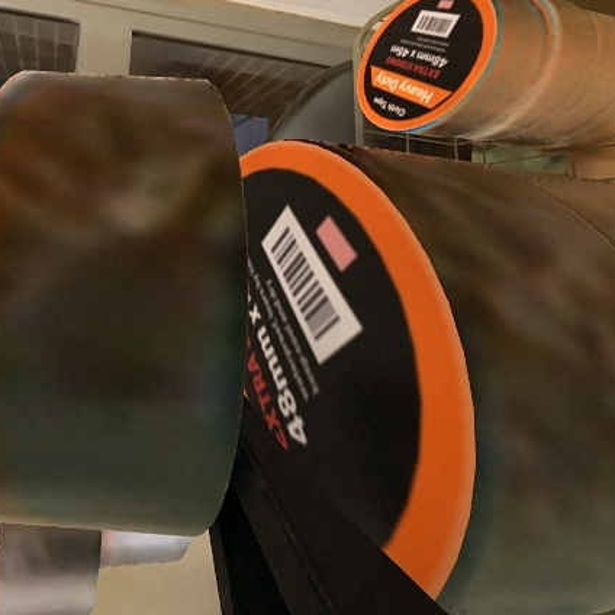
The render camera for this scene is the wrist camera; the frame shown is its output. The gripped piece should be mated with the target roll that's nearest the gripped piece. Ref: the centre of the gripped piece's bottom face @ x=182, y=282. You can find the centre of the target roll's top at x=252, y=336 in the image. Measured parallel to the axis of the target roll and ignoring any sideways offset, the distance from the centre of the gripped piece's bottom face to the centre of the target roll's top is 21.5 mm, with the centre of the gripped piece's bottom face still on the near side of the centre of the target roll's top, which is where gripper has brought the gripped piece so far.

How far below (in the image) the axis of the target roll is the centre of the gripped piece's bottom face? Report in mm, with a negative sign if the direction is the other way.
-15.5
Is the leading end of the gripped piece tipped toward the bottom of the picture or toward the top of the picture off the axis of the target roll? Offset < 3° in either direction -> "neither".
neither
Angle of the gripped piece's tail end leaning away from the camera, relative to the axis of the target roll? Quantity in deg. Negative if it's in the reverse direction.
11
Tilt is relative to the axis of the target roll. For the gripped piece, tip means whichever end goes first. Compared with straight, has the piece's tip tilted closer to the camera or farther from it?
Closer to the camera.
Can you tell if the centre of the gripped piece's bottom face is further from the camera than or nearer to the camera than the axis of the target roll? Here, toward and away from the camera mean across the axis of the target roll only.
Further
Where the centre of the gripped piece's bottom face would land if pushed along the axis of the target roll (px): x=242, y=286
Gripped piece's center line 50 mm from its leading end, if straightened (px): x=28, y=273
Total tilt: 11°
